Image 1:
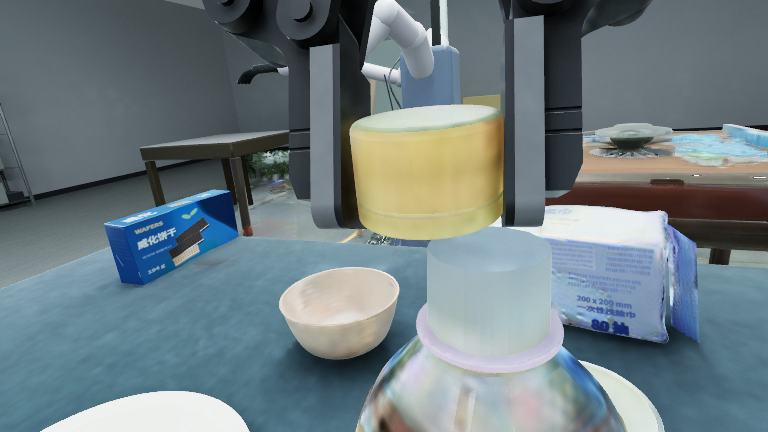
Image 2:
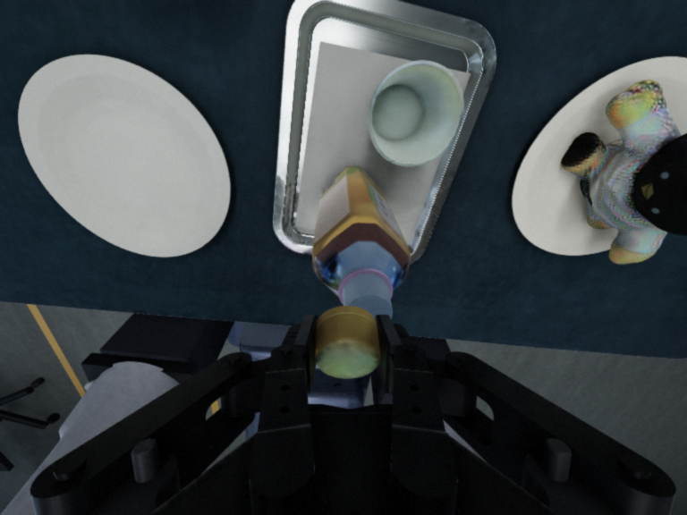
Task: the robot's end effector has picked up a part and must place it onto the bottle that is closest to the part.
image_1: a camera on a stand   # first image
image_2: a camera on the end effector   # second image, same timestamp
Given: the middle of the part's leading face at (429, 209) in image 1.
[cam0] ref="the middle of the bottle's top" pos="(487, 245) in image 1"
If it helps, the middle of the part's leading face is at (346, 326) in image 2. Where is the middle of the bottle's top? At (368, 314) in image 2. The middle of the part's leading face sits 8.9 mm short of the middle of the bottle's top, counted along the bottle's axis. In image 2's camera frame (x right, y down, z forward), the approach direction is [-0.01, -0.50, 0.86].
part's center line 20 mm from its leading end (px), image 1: (423, 120)
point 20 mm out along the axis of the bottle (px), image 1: (486, 157)
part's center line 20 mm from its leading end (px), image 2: (347, 359)
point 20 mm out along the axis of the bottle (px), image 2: (372, 341)
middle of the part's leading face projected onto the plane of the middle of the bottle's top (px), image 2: (346, 315)
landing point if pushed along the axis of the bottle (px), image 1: (431, 246)
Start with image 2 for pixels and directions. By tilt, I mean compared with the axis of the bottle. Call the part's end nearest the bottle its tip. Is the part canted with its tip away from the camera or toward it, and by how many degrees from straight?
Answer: Tip toward the camera, 5.2°
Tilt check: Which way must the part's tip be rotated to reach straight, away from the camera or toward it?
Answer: The tip must be rotated 5.2° away from the camera.
